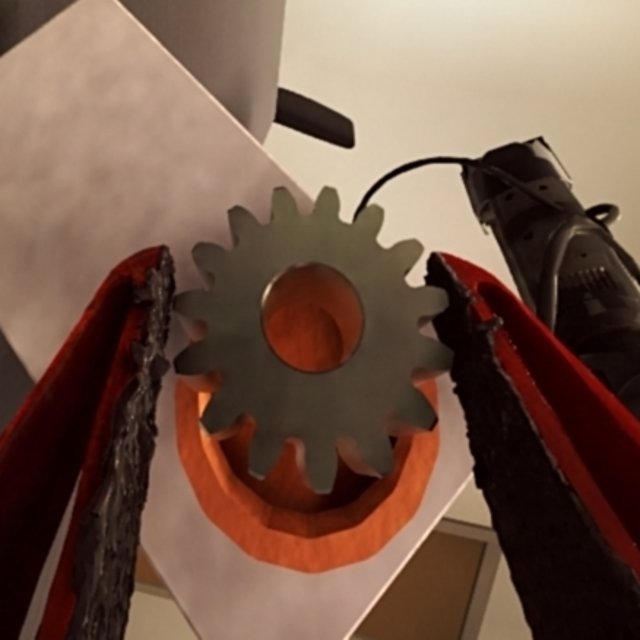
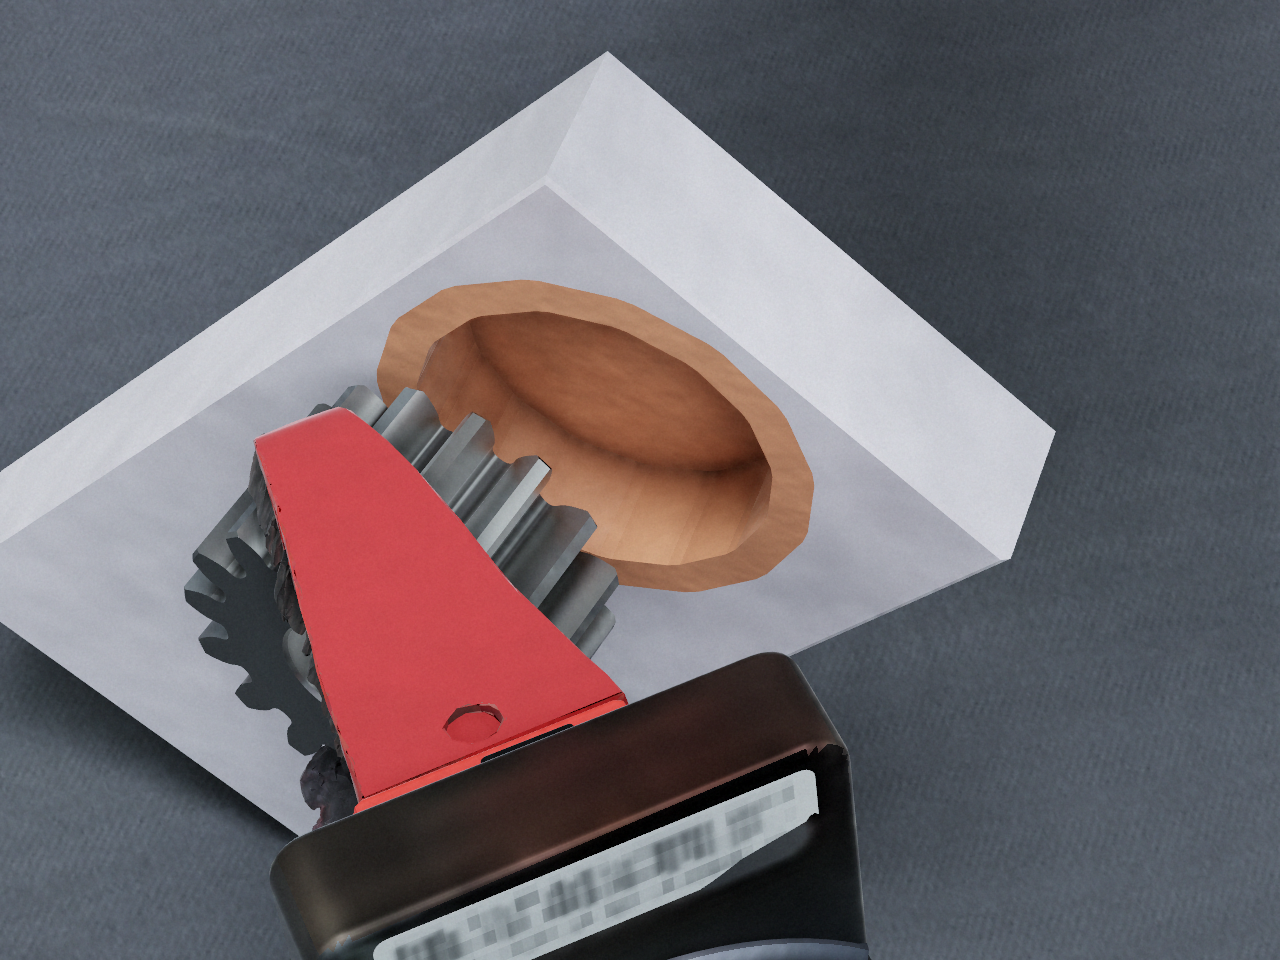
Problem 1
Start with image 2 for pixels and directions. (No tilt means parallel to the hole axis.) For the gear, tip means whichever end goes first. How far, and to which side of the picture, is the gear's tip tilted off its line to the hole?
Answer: 10° to the right

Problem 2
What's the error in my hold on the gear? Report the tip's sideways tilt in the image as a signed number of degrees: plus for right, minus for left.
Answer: 10°

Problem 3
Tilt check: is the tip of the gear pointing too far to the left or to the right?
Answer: right

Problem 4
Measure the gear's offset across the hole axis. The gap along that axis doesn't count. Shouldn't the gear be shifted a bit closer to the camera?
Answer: Yes

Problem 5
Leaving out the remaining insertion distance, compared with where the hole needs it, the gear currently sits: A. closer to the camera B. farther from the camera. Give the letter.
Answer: B

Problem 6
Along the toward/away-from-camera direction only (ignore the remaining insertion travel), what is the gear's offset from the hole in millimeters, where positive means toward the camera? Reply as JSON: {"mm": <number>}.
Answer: {"mm": -4.5}

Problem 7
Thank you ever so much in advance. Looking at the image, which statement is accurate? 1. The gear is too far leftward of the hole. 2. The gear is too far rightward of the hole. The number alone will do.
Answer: 1

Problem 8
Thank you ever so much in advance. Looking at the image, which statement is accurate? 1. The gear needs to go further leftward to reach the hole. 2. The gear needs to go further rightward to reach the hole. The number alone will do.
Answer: 2

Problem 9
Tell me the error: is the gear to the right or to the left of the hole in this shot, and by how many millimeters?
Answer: To the left, 9.9 millimeters
